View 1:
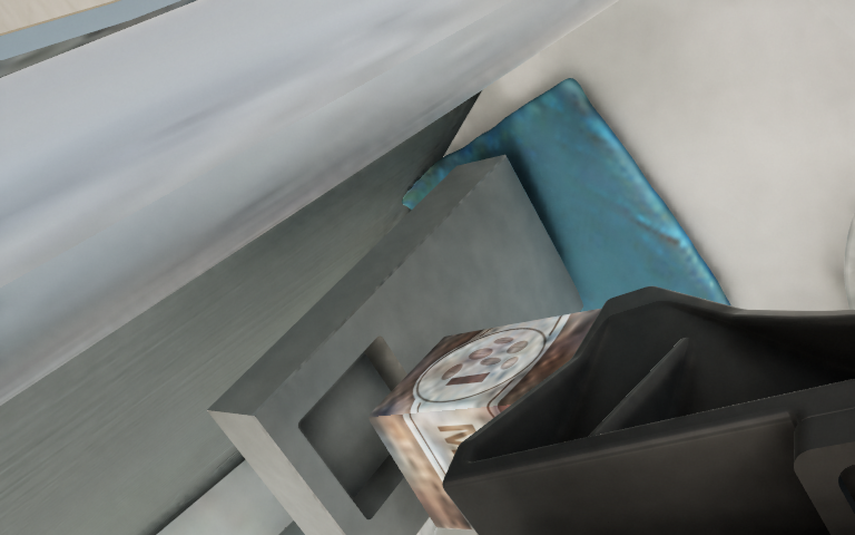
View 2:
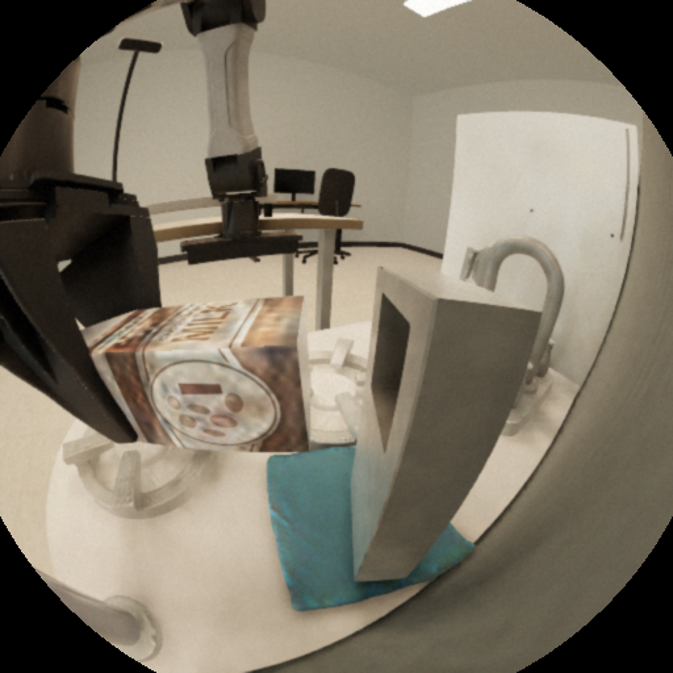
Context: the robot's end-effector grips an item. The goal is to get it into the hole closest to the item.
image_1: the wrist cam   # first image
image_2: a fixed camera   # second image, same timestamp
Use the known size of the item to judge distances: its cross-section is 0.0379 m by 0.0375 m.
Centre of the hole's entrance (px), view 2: (384, 365)
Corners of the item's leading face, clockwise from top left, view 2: (304, 294), (311, 382), (310, 453), (297, 343)
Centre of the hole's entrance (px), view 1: (374, 426)
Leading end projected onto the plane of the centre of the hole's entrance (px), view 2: (381, 373)
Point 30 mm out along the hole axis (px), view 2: (286, 359)
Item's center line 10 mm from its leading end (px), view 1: (468, 427)

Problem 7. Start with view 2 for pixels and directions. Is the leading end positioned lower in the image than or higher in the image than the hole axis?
Lower

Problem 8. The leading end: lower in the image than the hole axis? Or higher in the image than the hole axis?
Lower
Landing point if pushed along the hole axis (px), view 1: (387, 422)
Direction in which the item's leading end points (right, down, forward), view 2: [1.00, -0.05, 0.05]

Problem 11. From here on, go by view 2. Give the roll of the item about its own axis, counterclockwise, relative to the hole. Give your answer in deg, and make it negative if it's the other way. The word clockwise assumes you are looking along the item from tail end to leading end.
-6

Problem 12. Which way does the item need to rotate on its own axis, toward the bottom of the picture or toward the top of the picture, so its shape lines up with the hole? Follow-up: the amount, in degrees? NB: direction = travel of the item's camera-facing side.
Up, 6°
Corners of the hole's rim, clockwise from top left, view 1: (380, 333), (442, 427), (368, 522), (296, 424)
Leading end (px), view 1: (442, 429)

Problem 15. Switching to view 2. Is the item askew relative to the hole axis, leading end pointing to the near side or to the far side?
Far side

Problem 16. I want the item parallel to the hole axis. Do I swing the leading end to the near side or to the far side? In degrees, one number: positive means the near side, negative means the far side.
+2

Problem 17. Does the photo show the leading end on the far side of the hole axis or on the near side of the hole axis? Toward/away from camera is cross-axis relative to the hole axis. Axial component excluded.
Far side

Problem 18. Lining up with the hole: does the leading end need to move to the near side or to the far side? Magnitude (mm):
Near side, 4 mm
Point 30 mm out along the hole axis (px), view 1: (444, 434)
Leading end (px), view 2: (306, 368)
